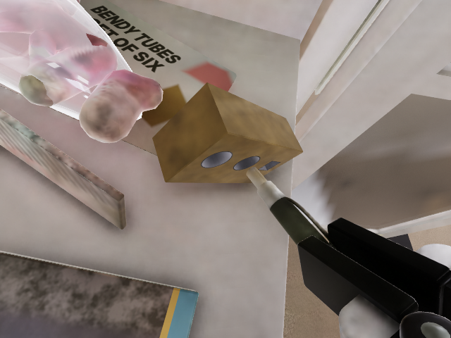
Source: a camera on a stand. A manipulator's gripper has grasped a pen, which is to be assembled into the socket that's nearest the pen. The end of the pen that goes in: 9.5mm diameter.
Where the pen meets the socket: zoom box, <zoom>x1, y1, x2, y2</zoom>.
<zoom>180, 130, 280, 230</zoom>
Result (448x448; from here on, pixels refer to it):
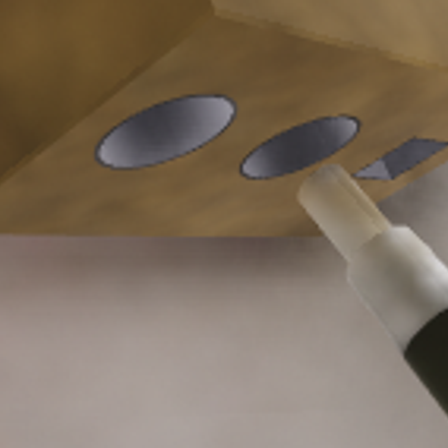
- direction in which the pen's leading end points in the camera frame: [-0.51, -0.67, 0.54]

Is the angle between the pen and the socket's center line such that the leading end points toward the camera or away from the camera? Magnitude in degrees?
away, 12.8°

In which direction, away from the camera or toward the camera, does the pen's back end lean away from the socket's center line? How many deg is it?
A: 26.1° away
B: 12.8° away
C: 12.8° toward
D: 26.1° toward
C
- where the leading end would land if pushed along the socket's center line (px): (304, 148)
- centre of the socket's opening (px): (300, 148)
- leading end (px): (318, 182)
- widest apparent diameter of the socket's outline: 121 px
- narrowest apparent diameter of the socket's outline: 39 px
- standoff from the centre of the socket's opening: 4 mm
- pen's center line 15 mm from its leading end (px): (399, 278)
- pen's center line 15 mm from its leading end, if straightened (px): (371, 305)
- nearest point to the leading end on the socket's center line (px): (314, 183)
